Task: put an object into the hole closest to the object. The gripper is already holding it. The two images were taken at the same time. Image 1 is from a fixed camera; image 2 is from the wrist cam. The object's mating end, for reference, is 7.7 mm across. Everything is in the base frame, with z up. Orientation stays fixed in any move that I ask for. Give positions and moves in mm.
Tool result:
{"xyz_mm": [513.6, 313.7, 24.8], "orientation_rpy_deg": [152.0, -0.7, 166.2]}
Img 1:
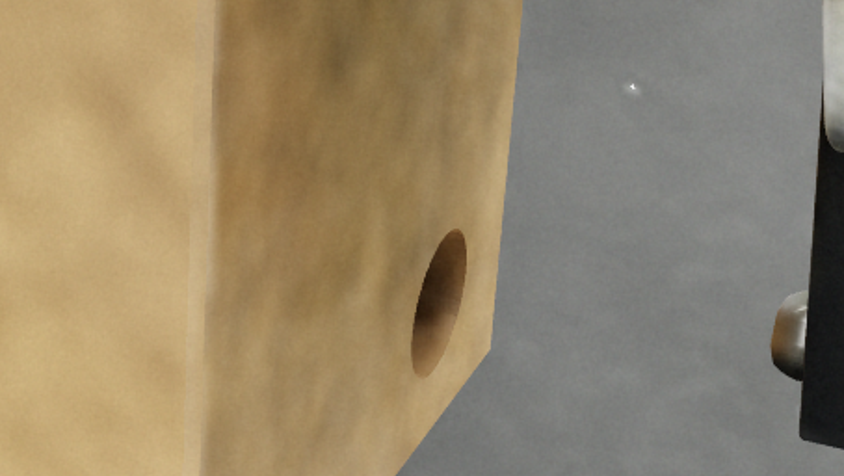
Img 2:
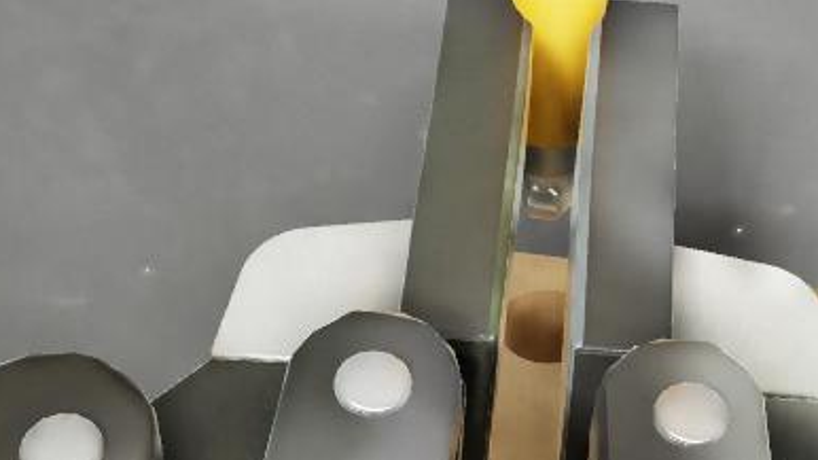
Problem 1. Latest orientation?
[152.0, -0.7, 166.2]

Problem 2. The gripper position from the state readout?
[513.6, 313.7, 24.8]

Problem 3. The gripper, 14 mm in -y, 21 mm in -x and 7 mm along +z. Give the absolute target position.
[492.6, 299.7, 31.8]
